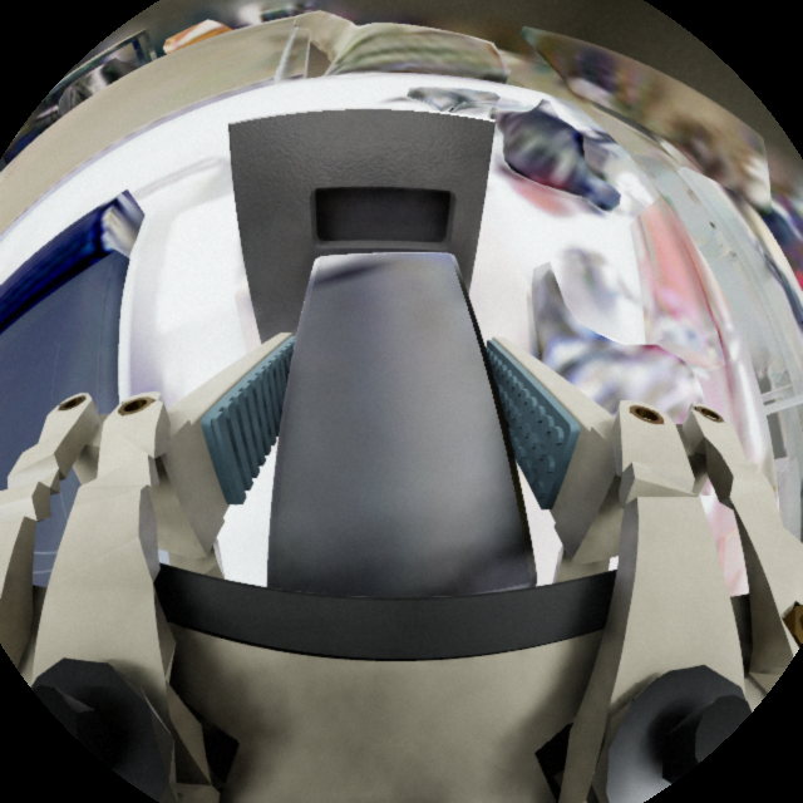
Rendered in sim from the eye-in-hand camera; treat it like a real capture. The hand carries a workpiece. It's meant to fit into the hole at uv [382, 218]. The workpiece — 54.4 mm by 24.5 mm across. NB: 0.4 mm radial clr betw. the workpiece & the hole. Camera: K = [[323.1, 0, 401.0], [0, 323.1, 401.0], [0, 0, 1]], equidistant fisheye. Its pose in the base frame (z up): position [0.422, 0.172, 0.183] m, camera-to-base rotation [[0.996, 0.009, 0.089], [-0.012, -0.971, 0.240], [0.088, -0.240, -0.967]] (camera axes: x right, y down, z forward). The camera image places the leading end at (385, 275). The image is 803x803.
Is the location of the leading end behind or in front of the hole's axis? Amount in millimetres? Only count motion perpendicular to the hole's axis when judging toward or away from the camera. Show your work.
Leading end at (385, 275), hole at (382, 218)
Gap along the axis ≈ 4.3 mm
Pushed straight in, it lands at (385, 271)
Its miss has a component of 53.9 px away from the viewer
Scale that way ≈ 2.33 px/mm
Offset = 53.9 / 2.33 = 23.1 mm
Answer: Behind, 23.1 mm
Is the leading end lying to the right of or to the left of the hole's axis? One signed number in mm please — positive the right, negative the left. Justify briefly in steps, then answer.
Leading end at (385, 275), hole at (382, 218)
Gap along the axis ≈ 4.3 mm
Pushed straight in, it lands at (385, 271)
Its miss has a component of 1.0 px to the right
Scale that way ≈ 2.53 px/mm
Offset = 1.0 / 2.53 = 0.4 mm
Answer: +0.4
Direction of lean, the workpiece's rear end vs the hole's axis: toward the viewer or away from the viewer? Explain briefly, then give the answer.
If it were straight, the workpiece would be seen about 23° from end-on
It's seen about 34° from end-on
Its rear end leans 34 - 23 = 11° away from the viewer, so its leading end points toward the viewer
Answer: Away
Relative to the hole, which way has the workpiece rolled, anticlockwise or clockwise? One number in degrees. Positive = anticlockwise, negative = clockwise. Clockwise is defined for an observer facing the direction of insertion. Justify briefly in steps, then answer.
Across its leading end, its midline runs from (320, 279) to (449, 275)
Matched to the hole, that would run from (320, 277) to (449, 277)
So it's rolled about 2° anticlockwise
Answer: +2
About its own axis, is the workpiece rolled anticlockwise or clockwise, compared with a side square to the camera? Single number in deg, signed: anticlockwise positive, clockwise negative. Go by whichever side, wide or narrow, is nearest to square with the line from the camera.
-2
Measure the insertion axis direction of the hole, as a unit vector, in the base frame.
[0.00, 0.85, -0.52]
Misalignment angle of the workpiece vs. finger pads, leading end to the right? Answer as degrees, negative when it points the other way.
-3
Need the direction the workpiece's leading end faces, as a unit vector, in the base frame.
[-0.02, 0.94, -0.34]
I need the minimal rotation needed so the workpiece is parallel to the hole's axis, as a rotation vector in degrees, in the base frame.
[-11, -1, -1]
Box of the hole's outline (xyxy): [309, 188, 457, 251]
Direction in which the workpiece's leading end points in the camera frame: [-0.06, -0.83, 0.55]
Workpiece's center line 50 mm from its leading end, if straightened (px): (388, 346)
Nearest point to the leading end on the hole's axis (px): (382, 220)
